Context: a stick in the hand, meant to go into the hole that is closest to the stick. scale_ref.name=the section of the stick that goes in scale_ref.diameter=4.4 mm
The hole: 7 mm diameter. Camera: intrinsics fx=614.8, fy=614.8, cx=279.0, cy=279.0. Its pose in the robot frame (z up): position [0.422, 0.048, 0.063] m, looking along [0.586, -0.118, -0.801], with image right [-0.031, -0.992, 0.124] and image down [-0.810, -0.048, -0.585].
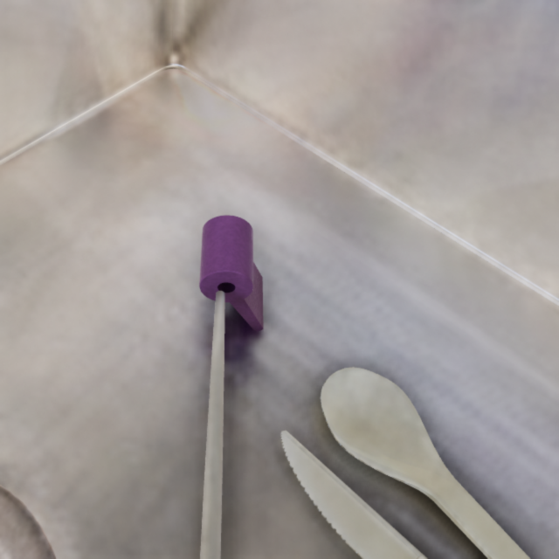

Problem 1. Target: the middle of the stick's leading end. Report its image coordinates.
[220, 292]
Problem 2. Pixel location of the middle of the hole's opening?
[226, 287]
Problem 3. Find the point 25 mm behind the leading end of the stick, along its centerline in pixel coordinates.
[218, 344]
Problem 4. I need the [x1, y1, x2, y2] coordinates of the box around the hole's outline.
[217, 282, 235, 292]
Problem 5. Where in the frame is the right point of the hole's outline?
[235, 287]
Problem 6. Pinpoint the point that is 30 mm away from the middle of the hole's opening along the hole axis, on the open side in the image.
[224, 354]
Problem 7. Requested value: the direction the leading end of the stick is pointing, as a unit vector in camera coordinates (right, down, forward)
[-0.03, -0.75, 0.66]
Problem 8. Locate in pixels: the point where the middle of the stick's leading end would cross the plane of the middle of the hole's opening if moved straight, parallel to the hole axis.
[220, 290]
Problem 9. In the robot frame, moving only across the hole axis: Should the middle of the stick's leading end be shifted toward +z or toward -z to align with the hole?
+z
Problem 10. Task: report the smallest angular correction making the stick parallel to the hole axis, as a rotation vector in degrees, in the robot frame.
[0, -5, 0]
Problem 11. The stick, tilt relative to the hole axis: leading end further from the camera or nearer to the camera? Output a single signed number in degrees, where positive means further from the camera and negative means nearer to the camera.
5
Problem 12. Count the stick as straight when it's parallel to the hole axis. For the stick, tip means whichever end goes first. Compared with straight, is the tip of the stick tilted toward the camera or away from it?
The tip is tilted 5° away from the camera.
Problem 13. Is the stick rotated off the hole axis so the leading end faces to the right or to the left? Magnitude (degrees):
0°
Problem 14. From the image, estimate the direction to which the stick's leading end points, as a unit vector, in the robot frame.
[1.00, -0.01, -0.09]
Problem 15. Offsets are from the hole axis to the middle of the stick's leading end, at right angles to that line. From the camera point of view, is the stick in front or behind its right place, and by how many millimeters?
Behind, 1.8 mm
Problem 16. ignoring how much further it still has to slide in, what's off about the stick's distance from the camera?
it's too far
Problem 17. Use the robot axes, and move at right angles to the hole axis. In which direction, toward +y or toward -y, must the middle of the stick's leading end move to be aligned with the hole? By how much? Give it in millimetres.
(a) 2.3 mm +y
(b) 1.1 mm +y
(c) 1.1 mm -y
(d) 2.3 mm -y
d
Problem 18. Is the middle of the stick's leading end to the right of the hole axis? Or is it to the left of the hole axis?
Left
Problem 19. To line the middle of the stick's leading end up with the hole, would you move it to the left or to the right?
Right
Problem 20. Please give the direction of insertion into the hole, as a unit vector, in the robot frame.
[1.00, 0.00, 0.00]
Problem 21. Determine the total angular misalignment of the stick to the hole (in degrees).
5
